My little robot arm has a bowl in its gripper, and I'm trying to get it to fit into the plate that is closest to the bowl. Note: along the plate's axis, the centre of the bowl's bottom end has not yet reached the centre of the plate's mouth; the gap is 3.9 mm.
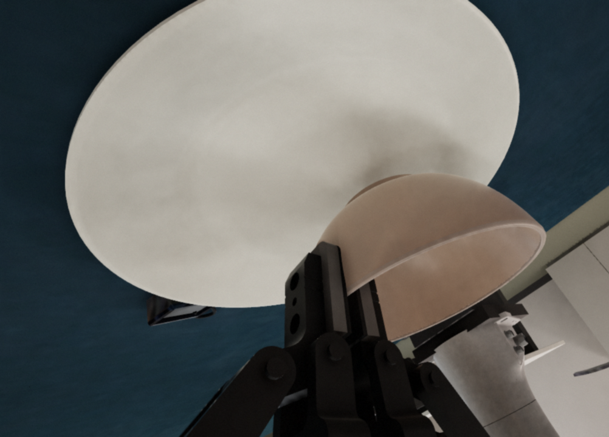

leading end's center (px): [387, 208]
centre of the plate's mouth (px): [338, 202]
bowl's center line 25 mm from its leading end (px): [404, 245]
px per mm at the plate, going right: 2.0
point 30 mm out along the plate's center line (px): [359, 250]
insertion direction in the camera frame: [-0.40, -0.77, 0.50]
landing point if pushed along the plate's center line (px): [384, 202]

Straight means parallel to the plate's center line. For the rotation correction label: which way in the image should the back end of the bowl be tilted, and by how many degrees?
Right, 2°

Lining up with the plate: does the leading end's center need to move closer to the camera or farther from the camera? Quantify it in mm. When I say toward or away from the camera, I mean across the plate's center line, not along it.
18.8 mm closer

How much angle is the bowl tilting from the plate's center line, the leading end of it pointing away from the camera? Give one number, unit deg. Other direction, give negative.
-1
